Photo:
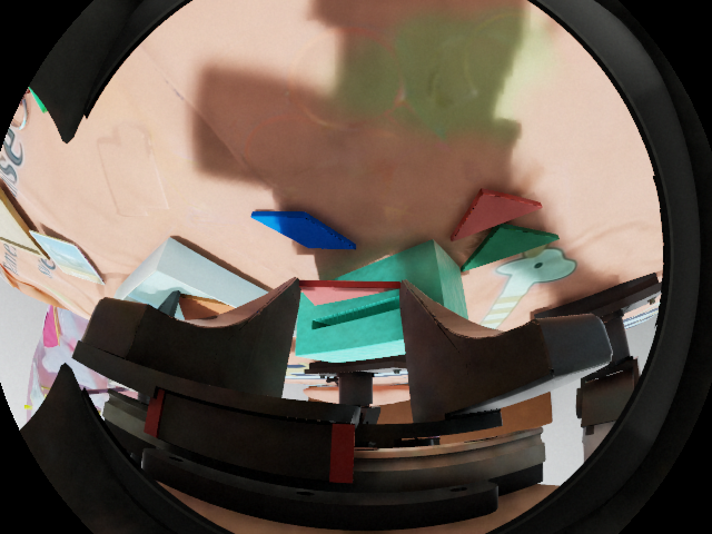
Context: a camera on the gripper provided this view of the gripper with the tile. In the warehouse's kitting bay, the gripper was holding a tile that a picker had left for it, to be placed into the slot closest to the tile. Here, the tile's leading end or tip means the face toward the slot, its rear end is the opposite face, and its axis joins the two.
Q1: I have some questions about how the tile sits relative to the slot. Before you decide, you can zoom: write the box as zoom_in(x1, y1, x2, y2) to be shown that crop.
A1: zoom_in(260, 160, 460, 360)
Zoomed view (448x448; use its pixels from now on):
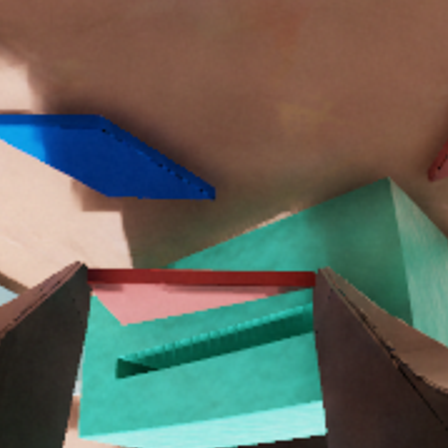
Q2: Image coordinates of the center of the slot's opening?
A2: (208, 345)
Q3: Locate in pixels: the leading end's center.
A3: (204, 303)
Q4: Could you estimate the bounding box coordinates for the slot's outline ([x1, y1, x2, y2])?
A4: [115, 297, 333, 380]
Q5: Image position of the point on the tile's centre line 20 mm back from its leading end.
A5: (152, 291)
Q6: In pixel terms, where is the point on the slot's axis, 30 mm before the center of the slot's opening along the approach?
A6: (137, 320)
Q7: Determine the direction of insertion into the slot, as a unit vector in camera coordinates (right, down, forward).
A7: [0.65, 0.36, 0.67]
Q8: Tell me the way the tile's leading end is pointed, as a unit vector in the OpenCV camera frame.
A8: [0.72, 0.24, 0.65]
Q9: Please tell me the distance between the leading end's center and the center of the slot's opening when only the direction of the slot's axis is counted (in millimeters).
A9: 8.0
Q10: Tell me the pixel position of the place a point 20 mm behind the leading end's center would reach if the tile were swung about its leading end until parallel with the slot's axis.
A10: (157, 283)
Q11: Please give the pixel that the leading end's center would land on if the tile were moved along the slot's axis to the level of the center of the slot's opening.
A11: (221, 310)
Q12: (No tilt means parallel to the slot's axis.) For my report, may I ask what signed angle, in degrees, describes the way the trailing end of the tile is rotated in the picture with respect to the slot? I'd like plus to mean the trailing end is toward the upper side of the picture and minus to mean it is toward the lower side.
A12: -7°
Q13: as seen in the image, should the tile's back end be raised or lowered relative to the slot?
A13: it should be raised.
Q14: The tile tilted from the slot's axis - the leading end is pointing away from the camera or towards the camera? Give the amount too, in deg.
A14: 2 deg towards
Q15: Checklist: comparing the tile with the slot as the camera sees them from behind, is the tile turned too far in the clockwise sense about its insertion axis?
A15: Yes
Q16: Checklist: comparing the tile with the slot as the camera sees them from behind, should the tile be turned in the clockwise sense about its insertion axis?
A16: No
